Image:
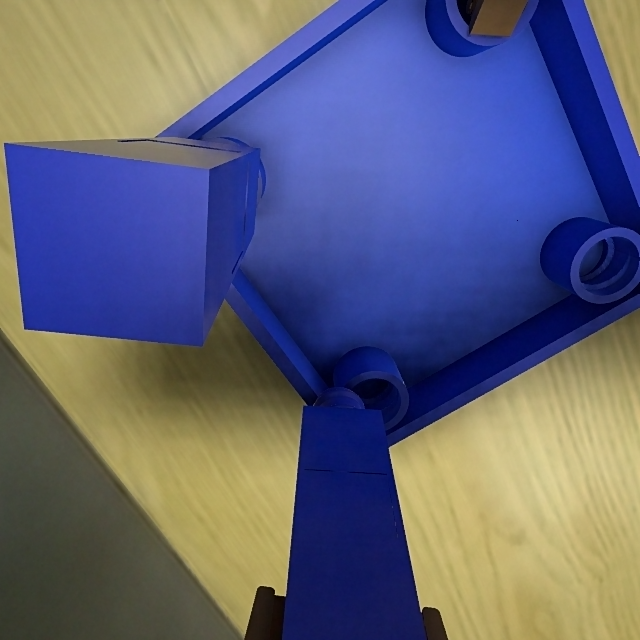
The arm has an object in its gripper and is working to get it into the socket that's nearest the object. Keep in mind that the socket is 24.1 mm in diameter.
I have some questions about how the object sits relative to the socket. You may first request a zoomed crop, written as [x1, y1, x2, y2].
[230, 320, 460, 550]
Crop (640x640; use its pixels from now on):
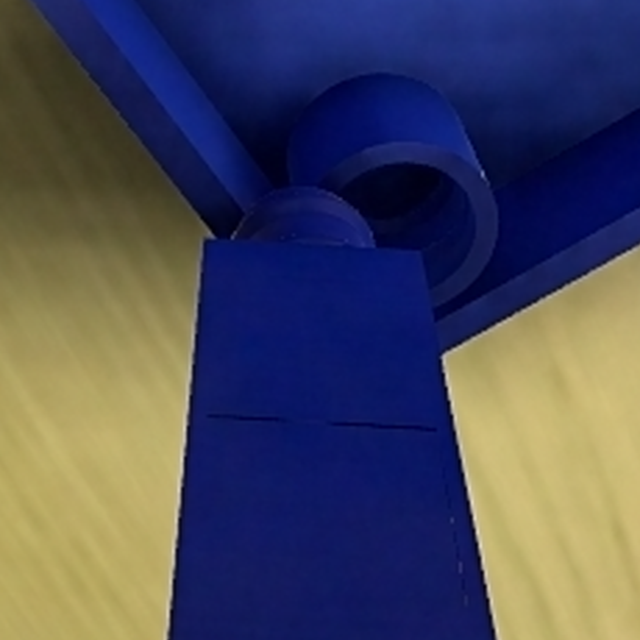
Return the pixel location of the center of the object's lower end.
(301,240)
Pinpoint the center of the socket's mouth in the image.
(399,231)
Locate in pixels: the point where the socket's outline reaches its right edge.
(475,213)
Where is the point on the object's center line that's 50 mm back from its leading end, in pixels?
(309,459)
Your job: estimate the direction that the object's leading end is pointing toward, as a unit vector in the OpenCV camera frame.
[0.01, -0.36, 0.93]
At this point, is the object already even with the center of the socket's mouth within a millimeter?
Yes
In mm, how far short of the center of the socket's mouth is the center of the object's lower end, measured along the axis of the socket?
0.8 mm
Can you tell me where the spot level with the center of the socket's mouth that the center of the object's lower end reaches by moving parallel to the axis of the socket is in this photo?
(300,238)
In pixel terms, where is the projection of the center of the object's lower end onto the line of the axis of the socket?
(400,233)
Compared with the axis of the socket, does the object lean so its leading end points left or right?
Right
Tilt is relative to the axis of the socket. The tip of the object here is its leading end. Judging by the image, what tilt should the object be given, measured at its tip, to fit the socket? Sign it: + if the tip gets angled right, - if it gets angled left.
-4°
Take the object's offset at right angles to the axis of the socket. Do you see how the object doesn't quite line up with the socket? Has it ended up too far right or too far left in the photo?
It's ended up too far left.
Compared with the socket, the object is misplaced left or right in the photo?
Left
